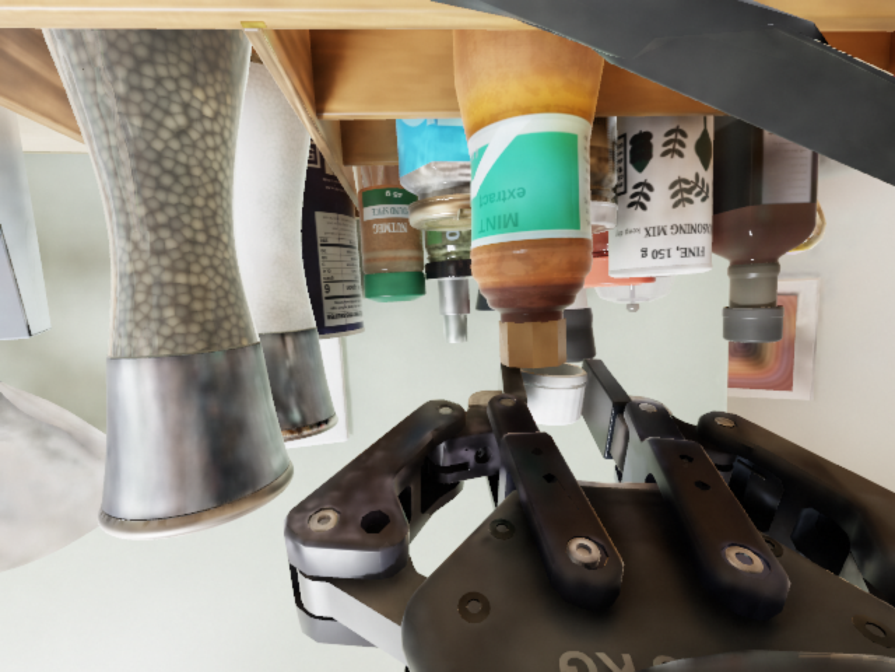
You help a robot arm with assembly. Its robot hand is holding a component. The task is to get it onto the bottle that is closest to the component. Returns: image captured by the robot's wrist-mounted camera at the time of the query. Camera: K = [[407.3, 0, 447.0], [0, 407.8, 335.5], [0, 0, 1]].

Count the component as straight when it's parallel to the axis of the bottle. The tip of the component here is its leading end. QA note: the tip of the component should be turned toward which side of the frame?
Left
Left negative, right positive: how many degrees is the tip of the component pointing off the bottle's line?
6°
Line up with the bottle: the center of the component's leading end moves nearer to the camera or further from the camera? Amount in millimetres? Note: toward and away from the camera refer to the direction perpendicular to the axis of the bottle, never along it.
Can't tell exactly from this view: somewhere between 16 mm nearer and 3 mm nearer. I'd look again from closer, or from another side.
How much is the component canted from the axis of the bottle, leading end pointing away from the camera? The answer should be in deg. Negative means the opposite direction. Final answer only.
-1
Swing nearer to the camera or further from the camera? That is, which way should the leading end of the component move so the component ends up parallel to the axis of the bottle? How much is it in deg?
1° further
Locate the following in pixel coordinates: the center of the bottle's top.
[532, 362]
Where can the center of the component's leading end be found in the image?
[548, 367]
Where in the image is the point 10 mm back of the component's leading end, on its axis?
[546, 391]
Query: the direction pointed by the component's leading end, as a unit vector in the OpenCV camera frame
[0.04, -0.99, -0.15]
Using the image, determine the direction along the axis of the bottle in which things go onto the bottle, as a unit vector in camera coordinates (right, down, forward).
[-0.05, -0.99, -0.10]
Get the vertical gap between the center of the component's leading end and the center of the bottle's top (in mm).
4
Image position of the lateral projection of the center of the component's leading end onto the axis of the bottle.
[533, 372]
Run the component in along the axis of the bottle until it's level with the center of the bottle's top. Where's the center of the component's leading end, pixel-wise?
[548, 358]
